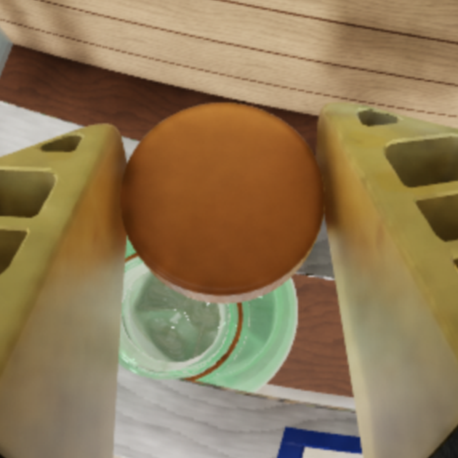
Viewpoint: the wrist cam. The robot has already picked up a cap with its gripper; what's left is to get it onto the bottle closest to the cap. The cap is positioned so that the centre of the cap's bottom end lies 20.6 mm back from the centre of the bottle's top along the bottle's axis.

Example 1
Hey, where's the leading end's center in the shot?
x=223, y=211

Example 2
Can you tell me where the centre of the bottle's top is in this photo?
x=160, y=316

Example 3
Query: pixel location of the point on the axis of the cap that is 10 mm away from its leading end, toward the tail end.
x=222, y=197

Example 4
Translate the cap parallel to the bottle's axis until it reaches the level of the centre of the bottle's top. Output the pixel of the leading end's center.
x=226, y=225

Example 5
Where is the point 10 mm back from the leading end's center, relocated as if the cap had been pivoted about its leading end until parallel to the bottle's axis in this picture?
x=222, y=203

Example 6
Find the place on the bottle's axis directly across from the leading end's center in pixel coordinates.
x=145, y=320

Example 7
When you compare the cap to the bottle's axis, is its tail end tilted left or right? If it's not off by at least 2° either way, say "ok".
ok

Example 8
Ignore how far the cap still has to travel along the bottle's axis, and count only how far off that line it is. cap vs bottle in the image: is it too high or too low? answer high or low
high

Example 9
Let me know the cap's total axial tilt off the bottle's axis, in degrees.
4.6°
